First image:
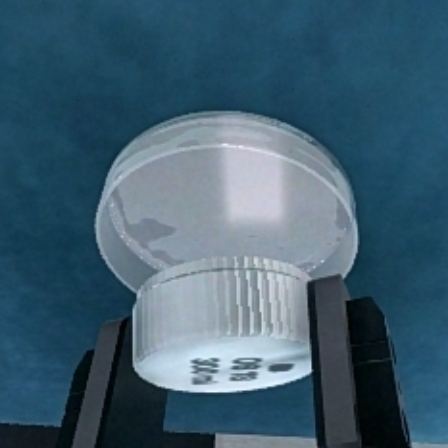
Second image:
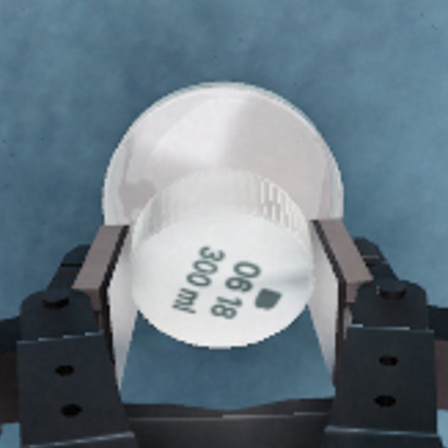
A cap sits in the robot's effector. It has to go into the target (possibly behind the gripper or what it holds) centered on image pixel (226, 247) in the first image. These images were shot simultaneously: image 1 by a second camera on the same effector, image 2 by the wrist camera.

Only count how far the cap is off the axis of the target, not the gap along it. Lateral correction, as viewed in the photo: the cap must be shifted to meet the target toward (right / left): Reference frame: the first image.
Left
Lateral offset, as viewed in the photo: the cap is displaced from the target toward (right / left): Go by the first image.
Right
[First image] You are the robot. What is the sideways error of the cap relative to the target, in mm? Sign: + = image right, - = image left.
+0.8 mm
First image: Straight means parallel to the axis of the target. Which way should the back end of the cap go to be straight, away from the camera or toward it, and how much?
Toward the camera, 14 degrees.
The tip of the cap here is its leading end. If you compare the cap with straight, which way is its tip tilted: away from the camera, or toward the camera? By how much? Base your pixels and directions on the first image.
Toward the camera, 14 degrees
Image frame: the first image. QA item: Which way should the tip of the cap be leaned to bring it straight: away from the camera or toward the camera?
The tip should be leaned 14° away from the camera.
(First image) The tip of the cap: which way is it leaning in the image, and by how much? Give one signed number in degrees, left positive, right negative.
7°
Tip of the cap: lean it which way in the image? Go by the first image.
Right
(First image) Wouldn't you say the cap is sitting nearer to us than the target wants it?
No
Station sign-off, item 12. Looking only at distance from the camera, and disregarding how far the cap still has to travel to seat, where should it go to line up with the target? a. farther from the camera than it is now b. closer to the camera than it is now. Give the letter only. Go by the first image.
b
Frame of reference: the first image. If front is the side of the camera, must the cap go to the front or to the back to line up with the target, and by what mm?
To the front, 3.4 mm.
